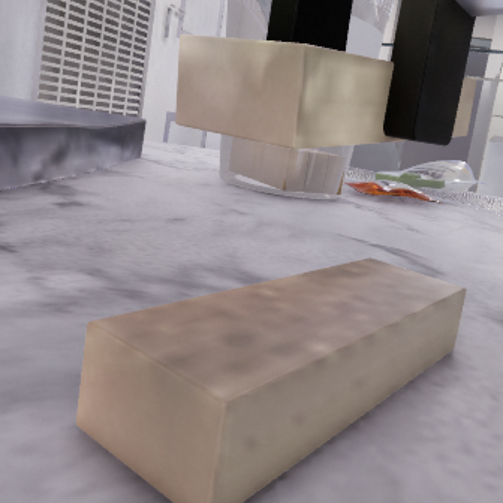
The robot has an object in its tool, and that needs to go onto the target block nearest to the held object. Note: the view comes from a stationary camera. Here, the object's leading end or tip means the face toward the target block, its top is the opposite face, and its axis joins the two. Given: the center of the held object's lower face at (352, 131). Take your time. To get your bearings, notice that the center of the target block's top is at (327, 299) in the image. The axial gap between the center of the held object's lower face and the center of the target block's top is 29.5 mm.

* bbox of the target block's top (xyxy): [81, 256, 469, 406]
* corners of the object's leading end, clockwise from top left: (173, 124), (381, 122), (467, 136), (294, 150)
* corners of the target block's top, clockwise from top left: (81, 320), (369, 256), (469, 288), (226, 406)
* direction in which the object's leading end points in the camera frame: [-0.11, 0.97, 0.22]
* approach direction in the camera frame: [-0.17, 0.98, 0.13]
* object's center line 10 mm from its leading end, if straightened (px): (361, 84)
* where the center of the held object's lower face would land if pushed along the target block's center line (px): (329, 264)

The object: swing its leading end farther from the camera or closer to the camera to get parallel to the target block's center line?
closer

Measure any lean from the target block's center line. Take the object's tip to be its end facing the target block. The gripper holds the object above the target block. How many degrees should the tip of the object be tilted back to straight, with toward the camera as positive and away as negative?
+5°

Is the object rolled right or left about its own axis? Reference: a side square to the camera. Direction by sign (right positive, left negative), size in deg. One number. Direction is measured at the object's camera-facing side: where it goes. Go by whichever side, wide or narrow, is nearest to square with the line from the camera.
-30

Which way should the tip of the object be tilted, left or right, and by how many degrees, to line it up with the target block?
Left, 3 degrees

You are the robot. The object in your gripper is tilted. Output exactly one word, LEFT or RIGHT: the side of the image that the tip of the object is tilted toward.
RIGHT

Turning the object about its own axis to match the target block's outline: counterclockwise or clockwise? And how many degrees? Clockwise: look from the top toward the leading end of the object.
1° clockwise

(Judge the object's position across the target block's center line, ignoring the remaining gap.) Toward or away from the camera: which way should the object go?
Toward the camera

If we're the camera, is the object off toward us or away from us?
away from us
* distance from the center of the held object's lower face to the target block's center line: 24.3 mm
